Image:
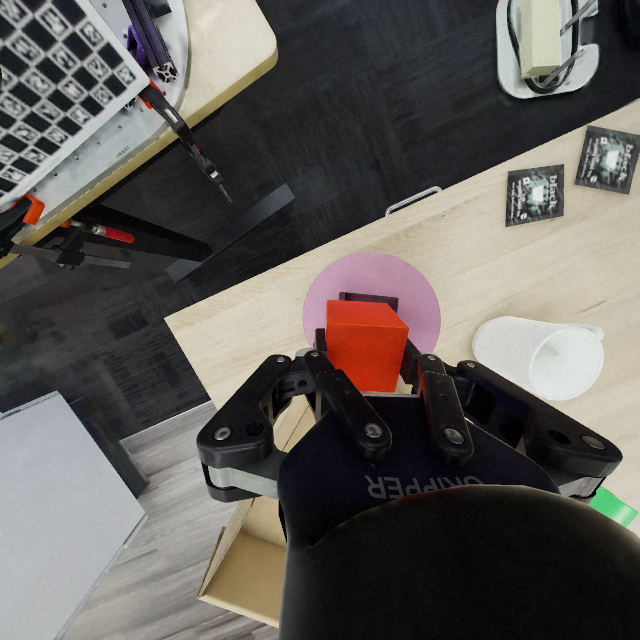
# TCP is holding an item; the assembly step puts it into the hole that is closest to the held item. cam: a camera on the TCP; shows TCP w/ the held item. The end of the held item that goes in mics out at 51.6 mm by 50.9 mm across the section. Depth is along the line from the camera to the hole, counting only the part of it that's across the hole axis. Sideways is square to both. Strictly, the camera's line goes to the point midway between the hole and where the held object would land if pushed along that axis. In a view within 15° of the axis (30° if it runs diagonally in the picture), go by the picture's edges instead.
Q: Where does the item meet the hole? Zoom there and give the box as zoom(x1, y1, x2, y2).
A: zoom(280, 270, 410, 400)
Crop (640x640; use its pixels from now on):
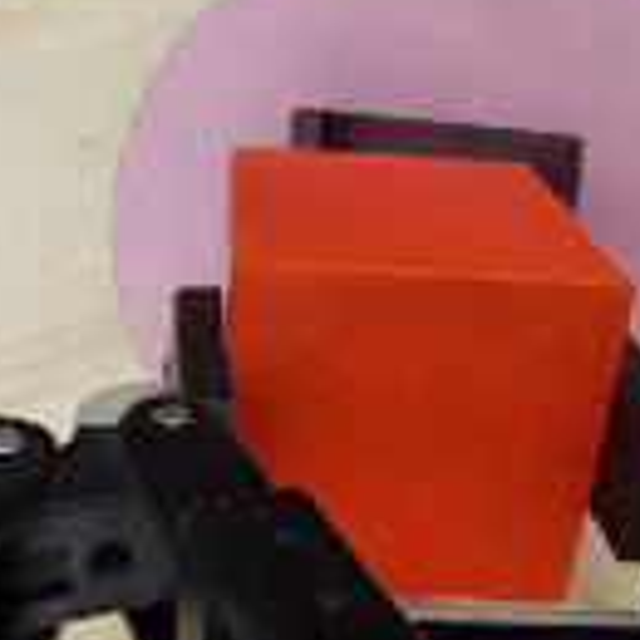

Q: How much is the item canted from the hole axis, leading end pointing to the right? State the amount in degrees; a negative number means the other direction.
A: -18.5

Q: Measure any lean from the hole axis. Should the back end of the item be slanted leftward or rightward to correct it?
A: It should be slanted leftward.

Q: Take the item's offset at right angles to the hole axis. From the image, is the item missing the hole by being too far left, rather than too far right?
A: Yes

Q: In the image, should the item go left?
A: No

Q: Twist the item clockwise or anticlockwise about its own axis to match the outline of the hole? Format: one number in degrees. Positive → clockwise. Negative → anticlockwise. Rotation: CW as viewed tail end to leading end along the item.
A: -0.9

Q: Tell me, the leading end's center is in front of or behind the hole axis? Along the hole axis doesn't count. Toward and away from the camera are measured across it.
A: Behind

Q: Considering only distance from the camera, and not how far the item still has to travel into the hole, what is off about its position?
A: It is too far from the camera
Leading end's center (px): (363, 288)
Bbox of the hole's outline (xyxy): [269, 106, 588, 416]
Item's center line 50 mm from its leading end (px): (404, 438)

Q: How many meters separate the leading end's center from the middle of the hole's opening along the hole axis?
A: Can't tell exactly from this far: about 0.0110 to 0.0320 m. A closer look would settle it.
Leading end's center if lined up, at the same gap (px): (406, 280)
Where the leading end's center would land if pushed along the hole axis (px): (376, 268)
